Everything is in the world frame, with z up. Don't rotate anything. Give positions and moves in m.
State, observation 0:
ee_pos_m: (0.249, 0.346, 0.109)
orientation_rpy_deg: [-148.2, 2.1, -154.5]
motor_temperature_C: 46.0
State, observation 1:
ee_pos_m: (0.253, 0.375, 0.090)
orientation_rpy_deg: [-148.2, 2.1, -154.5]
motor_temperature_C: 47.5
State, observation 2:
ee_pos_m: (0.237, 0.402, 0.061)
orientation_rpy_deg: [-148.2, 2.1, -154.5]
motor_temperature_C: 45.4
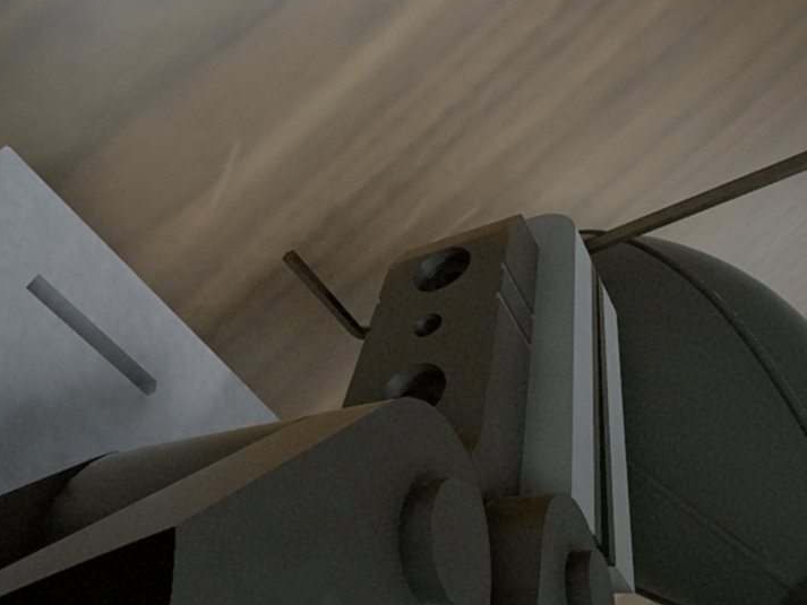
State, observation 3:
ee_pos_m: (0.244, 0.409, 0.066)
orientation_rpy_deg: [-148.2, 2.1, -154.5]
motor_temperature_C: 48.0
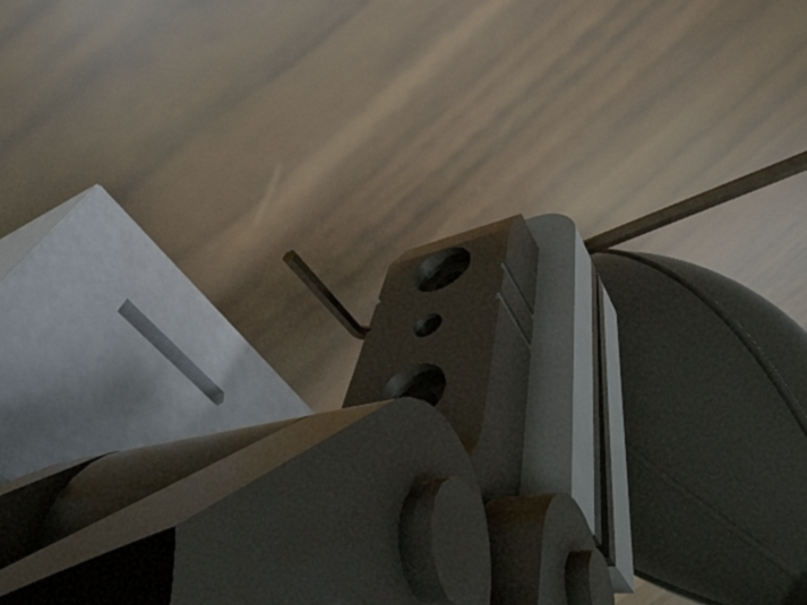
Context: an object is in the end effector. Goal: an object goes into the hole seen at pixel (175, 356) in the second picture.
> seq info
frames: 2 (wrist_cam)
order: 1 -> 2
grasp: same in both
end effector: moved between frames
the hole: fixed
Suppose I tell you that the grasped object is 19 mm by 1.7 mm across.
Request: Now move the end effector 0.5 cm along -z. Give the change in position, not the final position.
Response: (0.000, 0.000, -0.005)

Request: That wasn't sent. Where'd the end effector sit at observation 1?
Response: (0.253, 0.375, 0.090)

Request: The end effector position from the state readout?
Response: (0.244, 0.409, 0.066)
